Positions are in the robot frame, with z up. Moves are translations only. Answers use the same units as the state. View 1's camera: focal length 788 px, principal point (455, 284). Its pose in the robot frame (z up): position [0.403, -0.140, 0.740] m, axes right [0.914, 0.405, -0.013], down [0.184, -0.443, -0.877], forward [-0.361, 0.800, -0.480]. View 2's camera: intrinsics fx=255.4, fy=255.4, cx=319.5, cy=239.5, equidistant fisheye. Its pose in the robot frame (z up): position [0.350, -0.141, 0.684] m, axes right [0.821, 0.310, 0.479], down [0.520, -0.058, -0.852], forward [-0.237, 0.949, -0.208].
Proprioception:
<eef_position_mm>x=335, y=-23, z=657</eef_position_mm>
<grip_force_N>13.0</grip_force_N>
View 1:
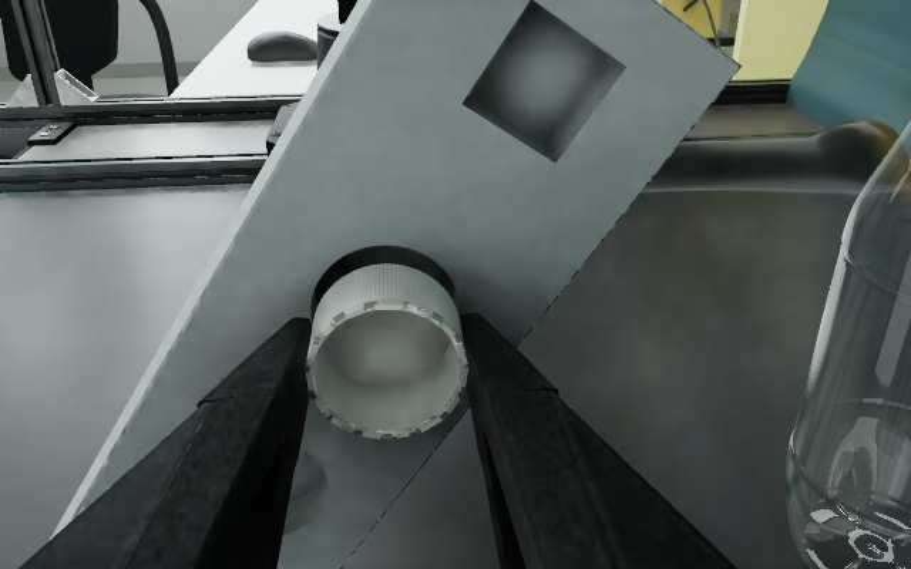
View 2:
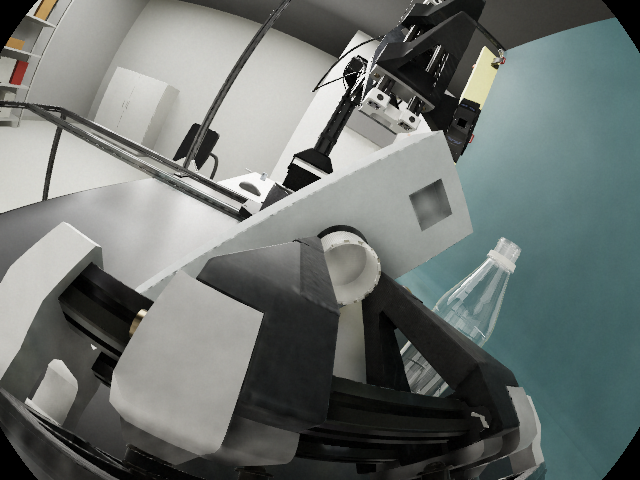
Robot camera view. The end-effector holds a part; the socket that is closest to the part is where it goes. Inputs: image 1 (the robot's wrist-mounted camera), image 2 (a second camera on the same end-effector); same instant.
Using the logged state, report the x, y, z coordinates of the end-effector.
x=335, y=-23, z=657
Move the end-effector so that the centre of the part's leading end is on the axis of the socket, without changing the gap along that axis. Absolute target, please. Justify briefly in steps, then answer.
Now at x=335, y=-23, z=657
Move by x=0, y=0, z=2
x: 335 + 0 = 335
y: -23 + 0 = -23
z: 657 + 2 = 659
Final answer: x=335, y=-23, z=659
